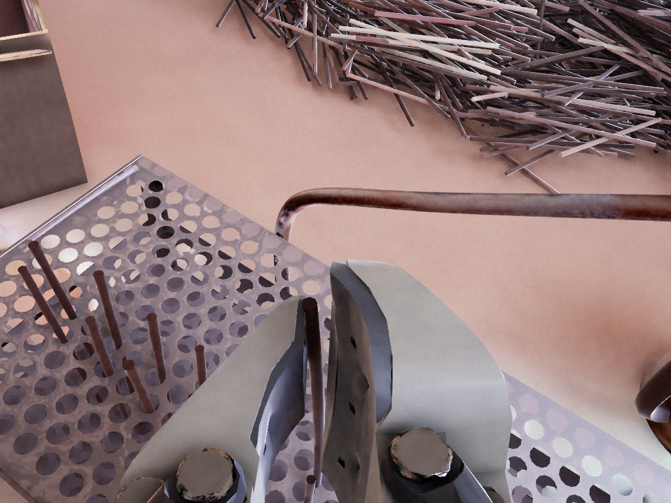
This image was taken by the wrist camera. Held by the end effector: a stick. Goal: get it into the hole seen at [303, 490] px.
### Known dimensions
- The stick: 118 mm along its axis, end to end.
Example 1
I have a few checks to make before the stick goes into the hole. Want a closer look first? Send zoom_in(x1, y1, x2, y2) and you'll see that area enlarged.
zoom_in(270, 403, 370, 503)
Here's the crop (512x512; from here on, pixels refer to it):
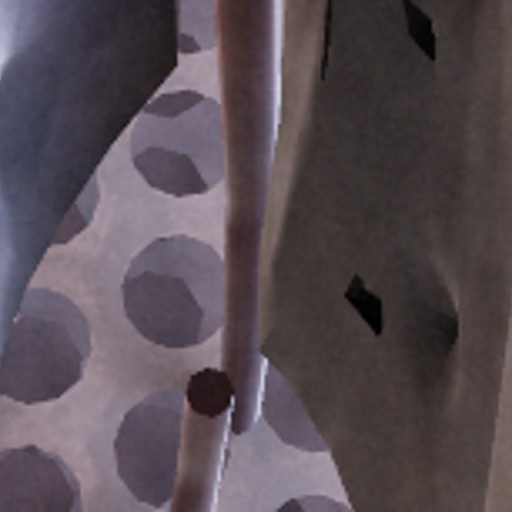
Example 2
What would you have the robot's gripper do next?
Swing the stick's rear end 5° to the right, pivoting on its lower end. Move the stick 0.4 cm to the left and 0.3 cm nearer to the camera. Then push it straight in.
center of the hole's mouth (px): (172, 449)
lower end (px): (238, 413)
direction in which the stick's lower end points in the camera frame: [-0.01, 0.61, 0.79]
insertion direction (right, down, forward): [-0.10, 0.62, 0.78]
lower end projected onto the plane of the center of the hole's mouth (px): (237, 418)
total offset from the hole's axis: 0.5 cm
